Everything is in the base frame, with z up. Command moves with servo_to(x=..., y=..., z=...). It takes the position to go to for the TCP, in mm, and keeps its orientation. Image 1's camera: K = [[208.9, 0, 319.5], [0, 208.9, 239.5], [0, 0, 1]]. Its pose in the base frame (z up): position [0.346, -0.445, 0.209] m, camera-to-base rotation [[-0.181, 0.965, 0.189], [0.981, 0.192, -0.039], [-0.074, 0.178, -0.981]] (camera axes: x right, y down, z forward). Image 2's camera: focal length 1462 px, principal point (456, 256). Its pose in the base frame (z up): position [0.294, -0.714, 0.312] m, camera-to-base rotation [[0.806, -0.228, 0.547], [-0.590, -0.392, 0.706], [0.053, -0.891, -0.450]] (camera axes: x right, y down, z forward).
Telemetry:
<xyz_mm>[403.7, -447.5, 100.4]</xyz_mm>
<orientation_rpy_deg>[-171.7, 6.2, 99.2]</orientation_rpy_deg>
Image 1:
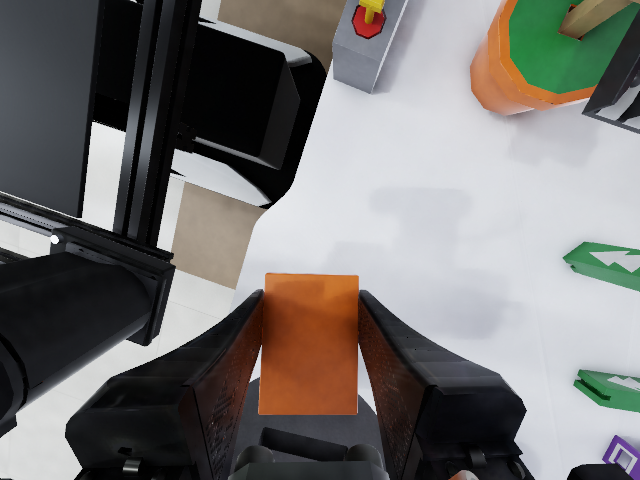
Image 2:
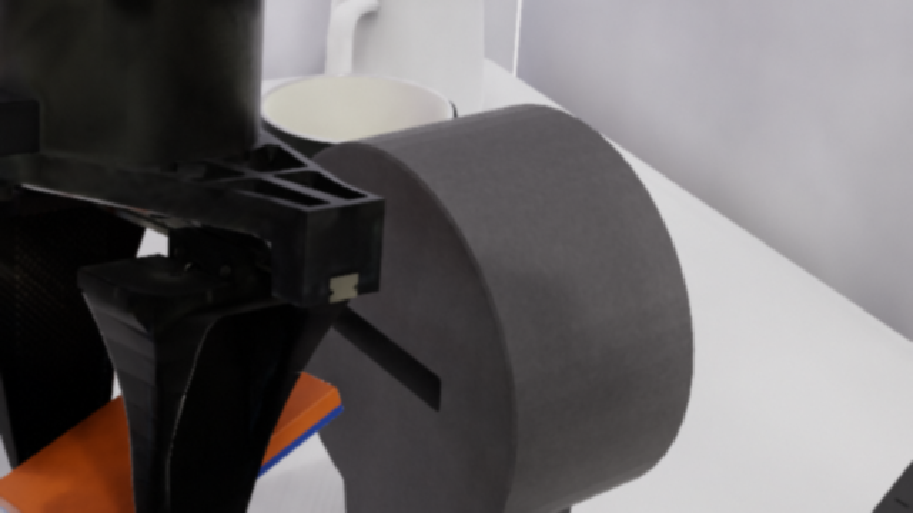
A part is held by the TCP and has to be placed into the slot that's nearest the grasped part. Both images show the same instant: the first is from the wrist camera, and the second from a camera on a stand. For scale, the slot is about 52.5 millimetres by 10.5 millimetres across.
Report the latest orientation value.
[-171.7, 6.2, 99.2]
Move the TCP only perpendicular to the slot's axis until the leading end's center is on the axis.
servo_to(x=403.7, y=-445.0, z=93.2)
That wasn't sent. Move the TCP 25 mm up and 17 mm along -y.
servo_to(x=403.7, y=-464.5, z=125.4)
